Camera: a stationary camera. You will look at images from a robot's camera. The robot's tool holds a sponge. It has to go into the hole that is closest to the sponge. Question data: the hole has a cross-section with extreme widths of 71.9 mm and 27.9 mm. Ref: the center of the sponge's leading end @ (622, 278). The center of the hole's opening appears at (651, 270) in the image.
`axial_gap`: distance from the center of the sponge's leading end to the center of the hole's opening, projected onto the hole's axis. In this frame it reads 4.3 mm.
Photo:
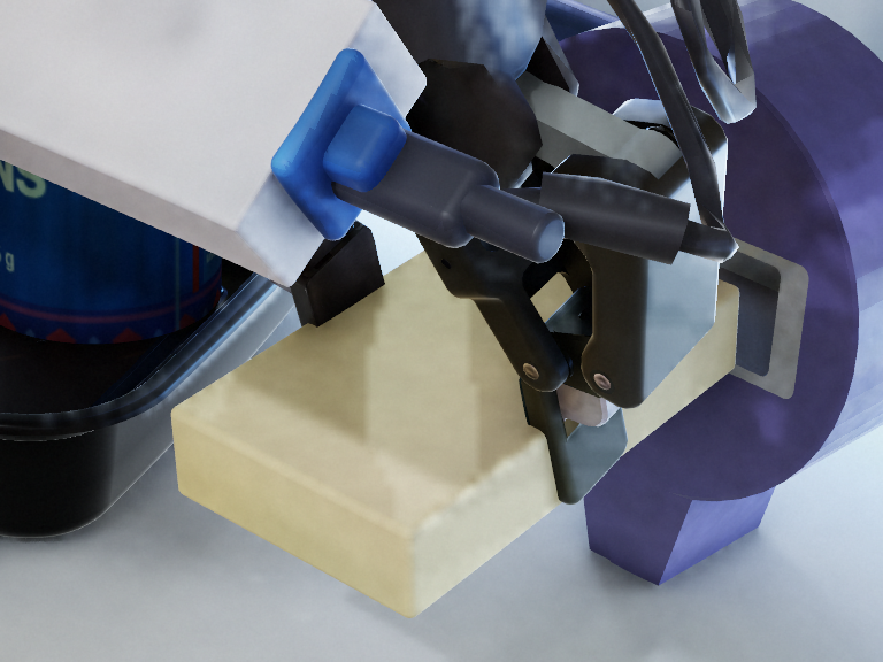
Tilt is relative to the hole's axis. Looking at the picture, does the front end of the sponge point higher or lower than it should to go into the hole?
higher
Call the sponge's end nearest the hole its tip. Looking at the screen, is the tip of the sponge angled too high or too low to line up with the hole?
Too high
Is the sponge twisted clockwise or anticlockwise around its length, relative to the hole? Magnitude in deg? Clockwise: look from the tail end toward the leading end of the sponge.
Clockwise, 1.2°
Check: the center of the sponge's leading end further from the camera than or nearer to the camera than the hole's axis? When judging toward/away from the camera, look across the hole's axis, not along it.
Further
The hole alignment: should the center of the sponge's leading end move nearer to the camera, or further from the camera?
Nearer
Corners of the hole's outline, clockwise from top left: (541, 168), (781, 269), (767, 379), (534, 271)
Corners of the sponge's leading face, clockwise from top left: (511, 191), (743, 285), (738, 369), (511, 272)
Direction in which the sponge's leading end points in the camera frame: [0.65, -0.43, 0.63]
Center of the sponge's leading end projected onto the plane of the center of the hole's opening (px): (634, 273)
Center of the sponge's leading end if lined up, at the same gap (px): (639, 276)
